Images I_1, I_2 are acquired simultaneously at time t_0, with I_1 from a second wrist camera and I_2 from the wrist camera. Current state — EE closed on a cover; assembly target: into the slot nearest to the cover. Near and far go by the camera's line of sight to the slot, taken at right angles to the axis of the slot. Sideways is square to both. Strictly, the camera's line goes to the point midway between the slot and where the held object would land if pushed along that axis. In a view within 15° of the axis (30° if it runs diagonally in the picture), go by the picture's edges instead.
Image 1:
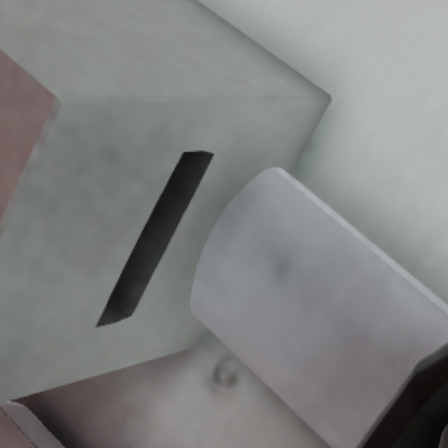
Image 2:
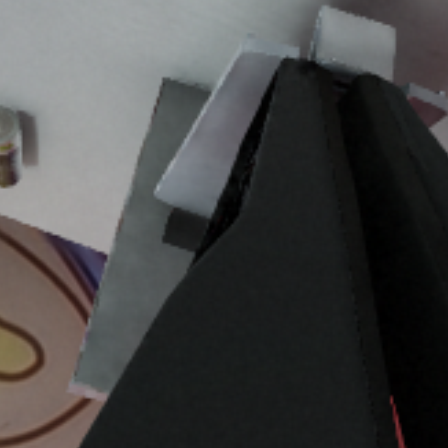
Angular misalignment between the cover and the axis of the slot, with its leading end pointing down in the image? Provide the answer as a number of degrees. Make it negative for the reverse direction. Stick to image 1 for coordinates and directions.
-1
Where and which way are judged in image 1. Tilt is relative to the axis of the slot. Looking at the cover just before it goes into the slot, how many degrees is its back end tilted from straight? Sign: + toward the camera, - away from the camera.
-3°
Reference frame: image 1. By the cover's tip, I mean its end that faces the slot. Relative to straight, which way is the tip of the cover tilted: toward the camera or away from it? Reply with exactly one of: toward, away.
toward
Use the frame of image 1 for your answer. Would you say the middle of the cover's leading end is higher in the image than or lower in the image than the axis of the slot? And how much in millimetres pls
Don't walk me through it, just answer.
Higher, 7 mm
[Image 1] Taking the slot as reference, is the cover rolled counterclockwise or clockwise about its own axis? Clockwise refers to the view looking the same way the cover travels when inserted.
Counterclockwise
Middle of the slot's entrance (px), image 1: (154, 239)
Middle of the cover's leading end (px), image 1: (217, 226)
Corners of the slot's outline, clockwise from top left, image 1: (181, 152), (216, 149), (130, 319), (93, 328)
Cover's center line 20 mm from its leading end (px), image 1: (326, 321)
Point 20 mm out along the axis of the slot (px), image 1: (256, 330)
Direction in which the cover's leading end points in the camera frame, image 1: [-0.68, -0.57, 0.46]
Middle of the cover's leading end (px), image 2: (218, 214)
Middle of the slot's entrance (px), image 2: (241, 245)
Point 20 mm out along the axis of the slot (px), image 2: (267, 222)
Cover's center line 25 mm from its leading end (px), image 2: (257, 171)
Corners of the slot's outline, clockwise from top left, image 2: (172, 203), (318, 247), (310, 288), (160, 243)
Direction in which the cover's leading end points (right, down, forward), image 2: [-0.23, 0.31, 0.92]
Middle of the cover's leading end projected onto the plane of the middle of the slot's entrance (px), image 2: (212, 222)
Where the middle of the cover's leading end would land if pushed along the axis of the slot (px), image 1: (186, 199)
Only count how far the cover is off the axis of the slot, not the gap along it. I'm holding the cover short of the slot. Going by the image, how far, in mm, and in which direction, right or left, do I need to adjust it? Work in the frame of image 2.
6 mm, right
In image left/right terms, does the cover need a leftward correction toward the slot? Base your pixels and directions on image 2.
No
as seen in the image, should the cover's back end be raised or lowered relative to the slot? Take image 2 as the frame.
it should be lowered.
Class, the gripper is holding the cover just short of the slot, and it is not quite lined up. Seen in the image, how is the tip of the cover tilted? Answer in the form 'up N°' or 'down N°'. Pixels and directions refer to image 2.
down 2°
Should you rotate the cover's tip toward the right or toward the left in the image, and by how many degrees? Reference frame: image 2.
Toward the right, 3°
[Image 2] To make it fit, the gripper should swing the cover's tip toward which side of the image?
Right
